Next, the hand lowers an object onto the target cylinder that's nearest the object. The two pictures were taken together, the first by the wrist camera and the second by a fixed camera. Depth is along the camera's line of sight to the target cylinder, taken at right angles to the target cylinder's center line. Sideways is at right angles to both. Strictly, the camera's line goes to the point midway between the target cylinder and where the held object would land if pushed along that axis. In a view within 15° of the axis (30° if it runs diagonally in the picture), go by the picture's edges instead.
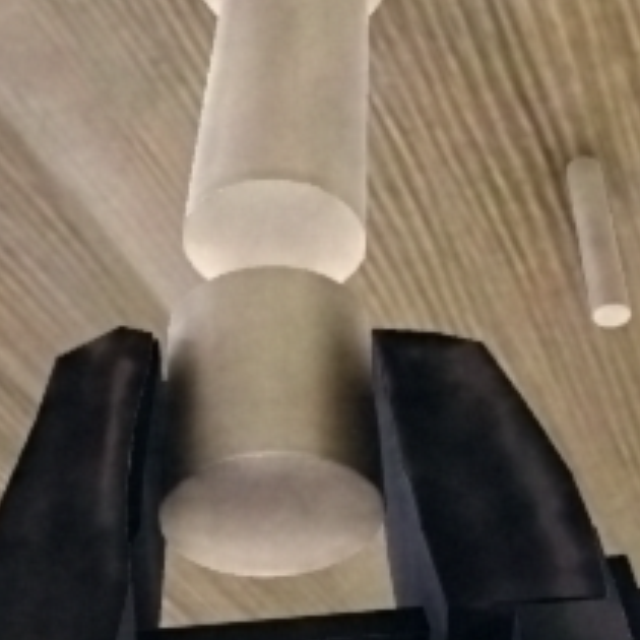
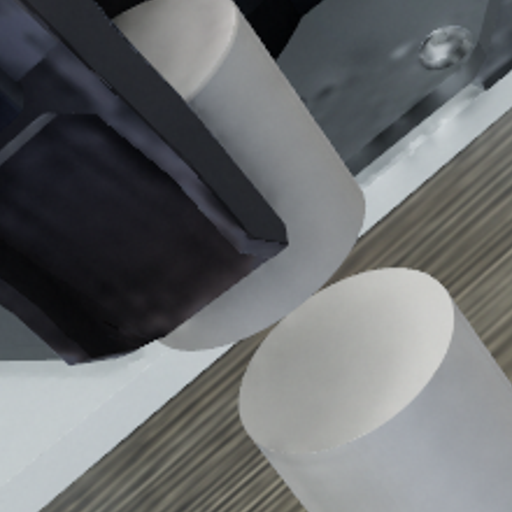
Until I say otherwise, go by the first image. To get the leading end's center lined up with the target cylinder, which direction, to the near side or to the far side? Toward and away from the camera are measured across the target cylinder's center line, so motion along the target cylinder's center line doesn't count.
far side
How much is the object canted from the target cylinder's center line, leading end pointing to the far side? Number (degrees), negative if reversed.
1
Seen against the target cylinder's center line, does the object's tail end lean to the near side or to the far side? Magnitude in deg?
1° to the near side
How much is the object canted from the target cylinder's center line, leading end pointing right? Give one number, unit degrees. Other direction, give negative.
-4
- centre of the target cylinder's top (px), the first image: (274, 243)
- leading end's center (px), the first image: (269, 332)
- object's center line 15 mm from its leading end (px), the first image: (271, 422)
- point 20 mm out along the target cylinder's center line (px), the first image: (266, 349)
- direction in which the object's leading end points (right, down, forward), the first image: [-0.09, -0.63, 0.77]
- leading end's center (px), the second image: (255, 259)
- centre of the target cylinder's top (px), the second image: (344, 358)
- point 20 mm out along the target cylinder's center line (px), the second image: (261, 245)
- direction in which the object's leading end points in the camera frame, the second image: [0.53, 0.70, 0.49]
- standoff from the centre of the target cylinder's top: 18.3 mm
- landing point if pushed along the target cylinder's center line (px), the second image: (331, 363)
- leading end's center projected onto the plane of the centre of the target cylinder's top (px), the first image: (277, 235)
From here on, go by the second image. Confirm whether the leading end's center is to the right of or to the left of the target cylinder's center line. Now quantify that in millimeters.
1.6 mm left
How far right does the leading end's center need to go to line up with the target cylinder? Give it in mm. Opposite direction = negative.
1.6
